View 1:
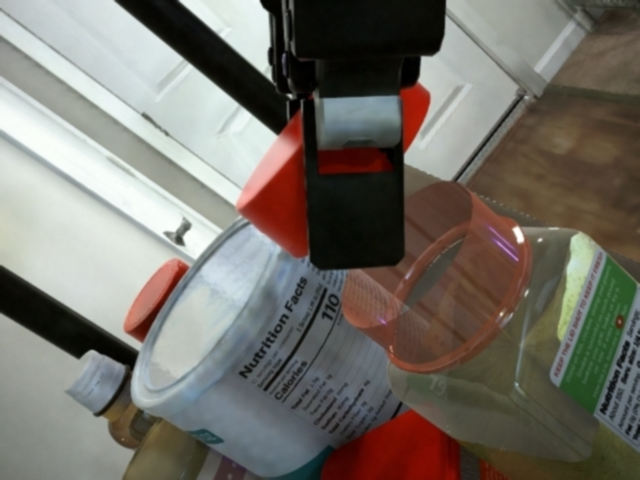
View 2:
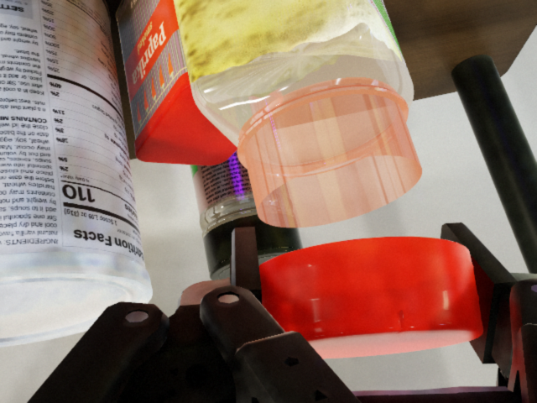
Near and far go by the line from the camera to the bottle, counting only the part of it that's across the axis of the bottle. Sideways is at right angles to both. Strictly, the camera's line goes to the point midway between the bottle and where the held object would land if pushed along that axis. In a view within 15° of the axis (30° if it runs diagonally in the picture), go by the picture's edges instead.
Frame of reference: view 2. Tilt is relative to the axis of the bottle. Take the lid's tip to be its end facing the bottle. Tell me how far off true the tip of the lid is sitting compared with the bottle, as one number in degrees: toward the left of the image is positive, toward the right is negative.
-9°
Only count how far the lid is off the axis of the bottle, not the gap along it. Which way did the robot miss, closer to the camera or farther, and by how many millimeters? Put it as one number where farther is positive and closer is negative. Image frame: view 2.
-8.6 mm
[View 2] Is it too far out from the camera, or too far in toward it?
Too far in toward the camera, 8.6 mm.
